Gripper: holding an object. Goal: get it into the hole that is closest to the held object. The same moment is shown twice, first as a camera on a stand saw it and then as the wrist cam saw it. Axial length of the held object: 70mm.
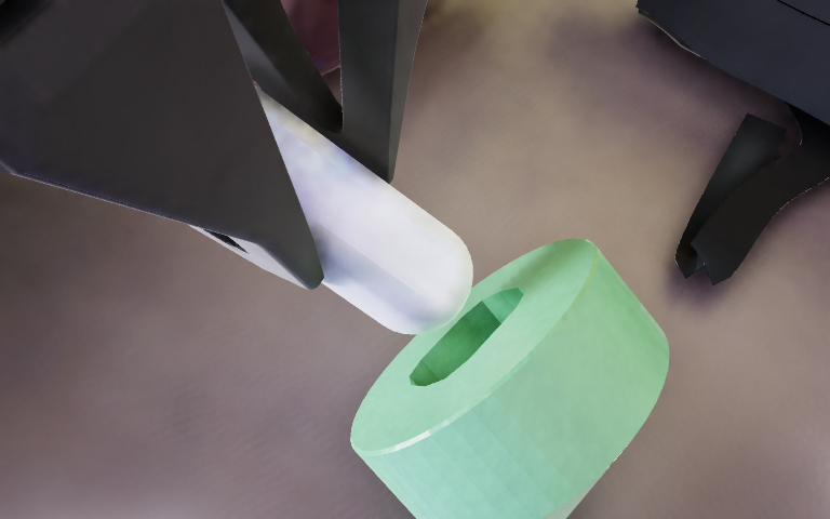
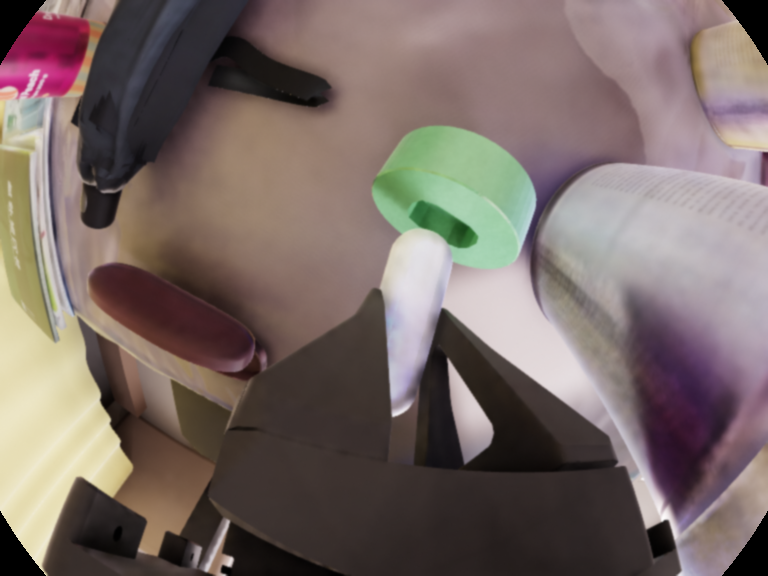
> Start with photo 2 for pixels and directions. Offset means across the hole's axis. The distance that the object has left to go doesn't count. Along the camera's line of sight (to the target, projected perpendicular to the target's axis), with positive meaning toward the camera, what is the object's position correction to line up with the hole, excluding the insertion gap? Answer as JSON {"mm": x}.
{"mm": 0.7}
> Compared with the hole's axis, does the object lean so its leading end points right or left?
Left
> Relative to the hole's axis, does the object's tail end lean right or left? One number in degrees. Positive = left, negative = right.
-13
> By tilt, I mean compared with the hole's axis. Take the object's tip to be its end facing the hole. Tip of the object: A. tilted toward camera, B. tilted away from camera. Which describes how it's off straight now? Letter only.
A
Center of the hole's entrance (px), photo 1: (465, 335)
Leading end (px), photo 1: (458, 306)
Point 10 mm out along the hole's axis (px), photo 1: (433, 297)
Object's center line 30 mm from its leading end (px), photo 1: (337, 220)
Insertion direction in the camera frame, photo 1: [0.64, 0.76, 0.12]
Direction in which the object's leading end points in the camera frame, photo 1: [0.80, 0.58, 0.15]
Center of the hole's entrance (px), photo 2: (441, 226)
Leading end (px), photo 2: (428, 232)
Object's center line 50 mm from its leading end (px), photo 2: (392, 363)
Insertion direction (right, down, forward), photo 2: [0.47, -0.86, 0.19]
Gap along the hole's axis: 4.8 mm
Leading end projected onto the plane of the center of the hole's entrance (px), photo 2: (433, 222)
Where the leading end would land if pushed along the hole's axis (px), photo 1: (473, 324)
